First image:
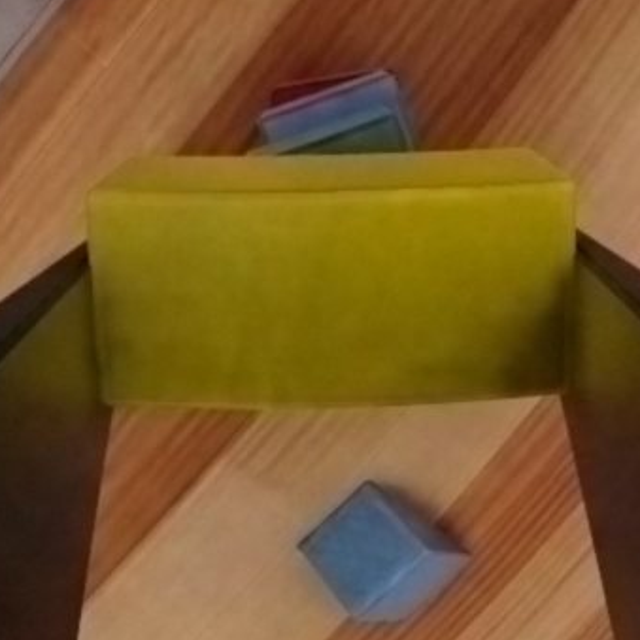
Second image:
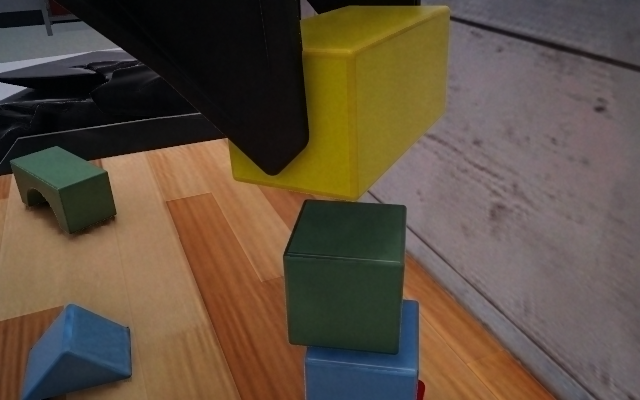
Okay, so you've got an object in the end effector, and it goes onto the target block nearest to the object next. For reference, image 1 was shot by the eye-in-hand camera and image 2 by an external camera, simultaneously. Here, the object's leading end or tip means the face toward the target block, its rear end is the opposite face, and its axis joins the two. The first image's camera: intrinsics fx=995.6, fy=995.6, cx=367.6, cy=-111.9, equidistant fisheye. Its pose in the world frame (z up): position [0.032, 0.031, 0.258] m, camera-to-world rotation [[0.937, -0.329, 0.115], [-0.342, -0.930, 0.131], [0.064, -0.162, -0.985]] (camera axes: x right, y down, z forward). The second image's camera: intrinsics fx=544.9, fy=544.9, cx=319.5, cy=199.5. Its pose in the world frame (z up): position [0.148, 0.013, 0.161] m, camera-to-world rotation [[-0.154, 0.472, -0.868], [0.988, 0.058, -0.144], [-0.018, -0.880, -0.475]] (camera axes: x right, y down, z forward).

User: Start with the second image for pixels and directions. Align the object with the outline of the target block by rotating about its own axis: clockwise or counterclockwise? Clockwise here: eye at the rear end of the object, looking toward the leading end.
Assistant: counterclockwise
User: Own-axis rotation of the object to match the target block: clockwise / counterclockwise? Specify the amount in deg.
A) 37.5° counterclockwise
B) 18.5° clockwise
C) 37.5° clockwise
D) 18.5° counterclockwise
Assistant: D
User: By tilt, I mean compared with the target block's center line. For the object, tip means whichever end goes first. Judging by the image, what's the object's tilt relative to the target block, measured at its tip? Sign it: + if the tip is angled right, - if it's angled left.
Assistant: 2.1°
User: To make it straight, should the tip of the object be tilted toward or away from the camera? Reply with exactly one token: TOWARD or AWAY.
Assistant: AWAY
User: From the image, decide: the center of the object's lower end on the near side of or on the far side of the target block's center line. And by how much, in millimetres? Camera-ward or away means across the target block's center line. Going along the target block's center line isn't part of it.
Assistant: 2.6 mm to the far side
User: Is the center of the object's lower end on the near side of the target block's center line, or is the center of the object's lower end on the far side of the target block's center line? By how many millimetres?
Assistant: 2.6 mm to the far side
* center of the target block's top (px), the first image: [344, 220]
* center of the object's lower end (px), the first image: [332, 247]
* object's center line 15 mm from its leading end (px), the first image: [333, 274]
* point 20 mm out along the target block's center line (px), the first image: [350, 242]
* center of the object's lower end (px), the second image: [352, 144]
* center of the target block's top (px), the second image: [348, 227]
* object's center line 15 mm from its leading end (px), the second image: [351, 82]
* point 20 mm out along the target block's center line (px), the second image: [349, 155]
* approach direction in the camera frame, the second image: [0.02, 0.88, 0.48]
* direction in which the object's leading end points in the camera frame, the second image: [0.05, 0.90, 0.43]
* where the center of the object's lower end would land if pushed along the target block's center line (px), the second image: [351, 221]
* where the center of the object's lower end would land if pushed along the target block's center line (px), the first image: [328, 223]
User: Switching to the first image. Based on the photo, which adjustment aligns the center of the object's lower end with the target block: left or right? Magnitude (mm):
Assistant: 2.7 mm right
